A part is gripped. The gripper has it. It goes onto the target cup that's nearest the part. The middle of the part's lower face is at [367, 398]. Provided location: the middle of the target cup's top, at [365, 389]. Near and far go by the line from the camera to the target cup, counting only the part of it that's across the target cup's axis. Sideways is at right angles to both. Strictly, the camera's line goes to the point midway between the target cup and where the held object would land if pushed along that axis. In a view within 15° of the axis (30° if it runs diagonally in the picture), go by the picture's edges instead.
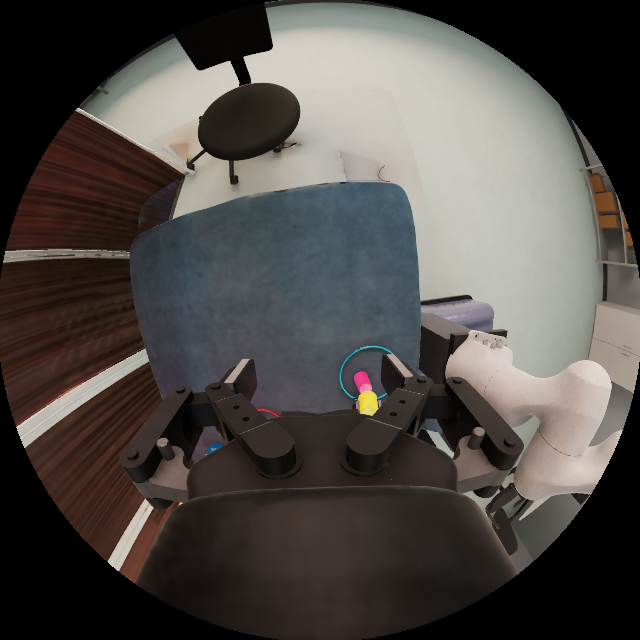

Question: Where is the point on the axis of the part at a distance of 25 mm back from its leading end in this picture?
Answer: [368, 405]

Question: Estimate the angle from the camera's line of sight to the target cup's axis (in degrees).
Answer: 33

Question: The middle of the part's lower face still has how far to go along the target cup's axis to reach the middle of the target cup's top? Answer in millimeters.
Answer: Hard to tell at this size: roughly 0 to 39 mm. A closer look would help.

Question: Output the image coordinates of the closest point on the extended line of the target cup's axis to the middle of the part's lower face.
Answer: [369, 397]

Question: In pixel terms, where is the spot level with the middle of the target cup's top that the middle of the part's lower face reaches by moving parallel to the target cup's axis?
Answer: [364, 390]

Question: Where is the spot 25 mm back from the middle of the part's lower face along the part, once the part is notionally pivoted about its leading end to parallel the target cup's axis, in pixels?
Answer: [370, 405]
